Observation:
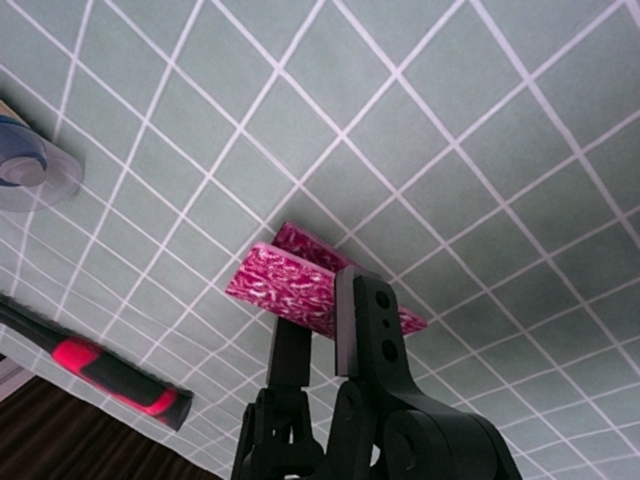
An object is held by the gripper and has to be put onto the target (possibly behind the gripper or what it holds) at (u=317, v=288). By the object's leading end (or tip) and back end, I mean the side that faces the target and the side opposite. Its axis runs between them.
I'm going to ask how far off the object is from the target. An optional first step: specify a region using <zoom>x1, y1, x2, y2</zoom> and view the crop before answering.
<zoom>140, 90, 480, 430</zoom>
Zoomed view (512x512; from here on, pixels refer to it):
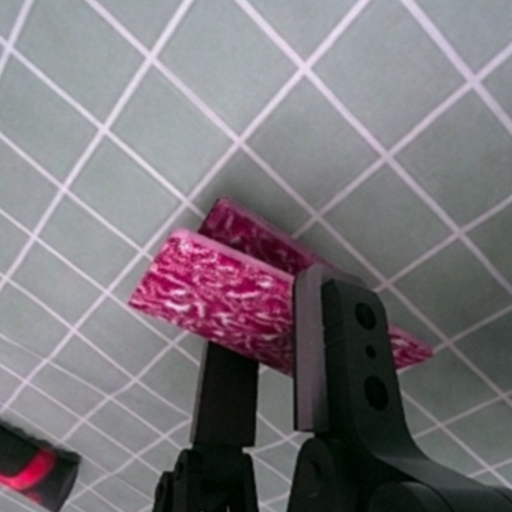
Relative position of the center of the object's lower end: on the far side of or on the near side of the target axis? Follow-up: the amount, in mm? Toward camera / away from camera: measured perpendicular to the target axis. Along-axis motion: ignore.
near side, 21.1 mm
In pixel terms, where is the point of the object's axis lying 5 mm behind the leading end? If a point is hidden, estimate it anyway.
(269, 335)
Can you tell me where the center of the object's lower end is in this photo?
(272, 321)
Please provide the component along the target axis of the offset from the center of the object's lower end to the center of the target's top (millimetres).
38.2 mm
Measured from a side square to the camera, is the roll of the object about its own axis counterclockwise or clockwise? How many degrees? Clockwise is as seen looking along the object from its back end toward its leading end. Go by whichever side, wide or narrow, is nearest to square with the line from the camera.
clockwise, 26.2°
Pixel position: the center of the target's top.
(267, 299)
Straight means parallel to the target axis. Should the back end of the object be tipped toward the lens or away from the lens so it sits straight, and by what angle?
Toward the lens, 23.5°
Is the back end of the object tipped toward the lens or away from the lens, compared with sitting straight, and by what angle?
Away from the lens, 23.5°
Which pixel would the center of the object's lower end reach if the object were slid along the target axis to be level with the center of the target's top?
(284, 263)
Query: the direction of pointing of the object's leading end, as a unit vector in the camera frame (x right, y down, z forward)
[0.19, -0.73, 0.65]
